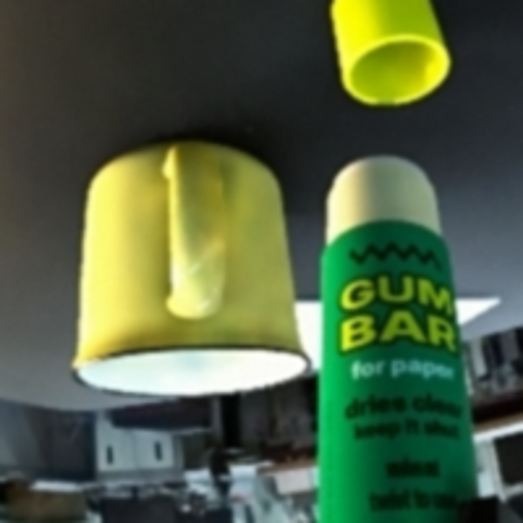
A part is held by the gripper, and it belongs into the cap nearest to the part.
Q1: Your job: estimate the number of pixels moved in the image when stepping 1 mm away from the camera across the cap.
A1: 2.1

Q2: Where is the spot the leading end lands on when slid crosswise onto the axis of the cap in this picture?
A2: (421, 178)

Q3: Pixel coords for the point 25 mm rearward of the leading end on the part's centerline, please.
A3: (386, 266)

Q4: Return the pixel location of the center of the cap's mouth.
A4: (396, 72)

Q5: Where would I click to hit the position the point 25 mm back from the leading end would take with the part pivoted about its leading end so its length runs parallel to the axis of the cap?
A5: (398, 279)

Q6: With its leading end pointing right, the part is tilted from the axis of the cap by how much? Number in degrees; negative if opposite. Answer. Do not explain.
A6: 4

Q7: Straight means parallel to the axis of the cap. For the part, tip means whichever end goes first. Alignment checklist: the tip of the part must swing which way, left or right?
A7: left

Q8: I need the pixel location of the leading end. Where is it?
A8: (381, 189)

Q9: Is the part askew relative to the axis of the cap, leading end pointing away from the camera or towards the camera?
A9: Away

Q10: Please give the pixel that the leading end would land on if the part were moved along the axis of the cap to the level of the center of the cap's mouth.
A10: (360, 83)

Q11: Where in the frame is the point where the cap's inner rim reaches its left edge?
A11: (349, 82)

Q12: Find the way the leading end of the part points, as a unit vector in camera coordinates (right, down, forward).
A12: [-0.01, -0.71, 0.70]

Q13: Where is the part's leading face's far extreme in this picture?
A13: (387, 220)

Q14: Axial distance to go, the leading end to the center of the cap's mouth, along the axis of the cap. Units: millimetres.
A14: 35 mm
